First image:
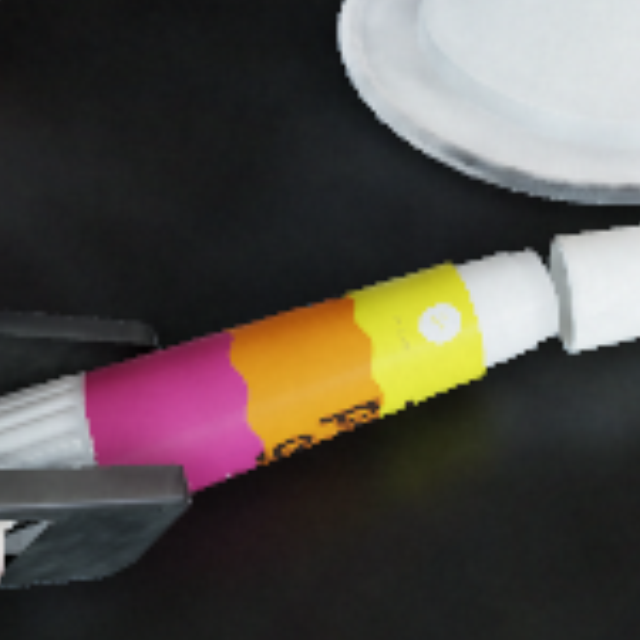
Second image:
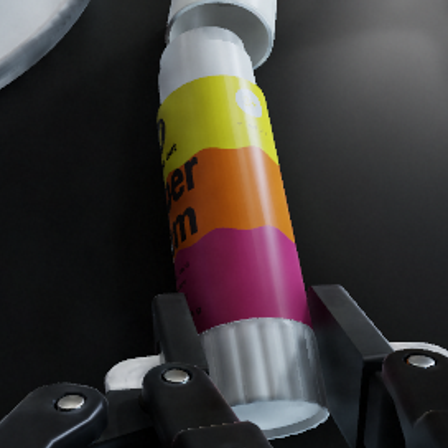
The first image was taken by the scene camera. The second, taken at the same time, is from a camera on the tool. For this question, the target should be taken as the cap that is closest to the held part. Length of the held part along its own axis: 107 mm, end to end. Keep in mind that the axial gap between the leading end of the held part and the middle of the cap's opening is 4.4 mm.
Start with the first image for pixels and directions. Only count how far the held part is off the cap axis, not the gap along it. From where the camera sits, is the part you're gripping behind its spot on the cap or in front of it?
Behind
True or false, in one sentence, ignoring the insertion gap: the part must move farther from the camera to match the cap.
False, it must not move farther from the camera.
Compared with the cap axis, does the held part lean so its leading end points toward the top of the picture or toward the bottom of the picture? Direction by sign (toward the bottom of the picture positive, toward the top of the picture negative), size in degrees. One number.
-9.3
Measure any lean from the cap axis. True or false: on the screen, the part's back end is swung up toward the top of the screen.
False
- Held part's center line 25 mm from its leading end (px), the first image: (444, 326)
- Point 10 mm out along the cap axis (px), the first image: (522, 301)
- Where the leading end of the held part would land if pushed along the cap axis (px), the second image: (203, 46)
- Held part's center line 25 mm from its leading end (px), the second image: (213, 127)
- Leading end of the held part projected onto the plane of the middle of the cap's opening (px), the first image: (557, 289)
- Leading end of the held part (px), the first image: (541, 292)
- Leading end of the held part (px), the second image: (201, 58)
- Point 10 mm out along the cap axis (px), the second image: (214, 68)
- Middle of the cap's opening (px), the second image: (218, 41)
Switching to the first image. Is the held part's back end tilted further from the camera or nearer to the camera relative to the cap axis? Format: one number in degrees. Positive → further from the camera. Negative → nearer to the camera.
-9.6
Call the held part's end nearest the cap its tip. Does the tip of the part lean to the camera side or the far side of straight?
It leans to the far side, by 9.6°.
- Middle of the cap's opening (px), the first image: (561, 294)
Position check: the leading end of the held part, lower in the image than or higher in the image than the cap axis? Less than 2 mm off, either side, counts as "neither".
neither
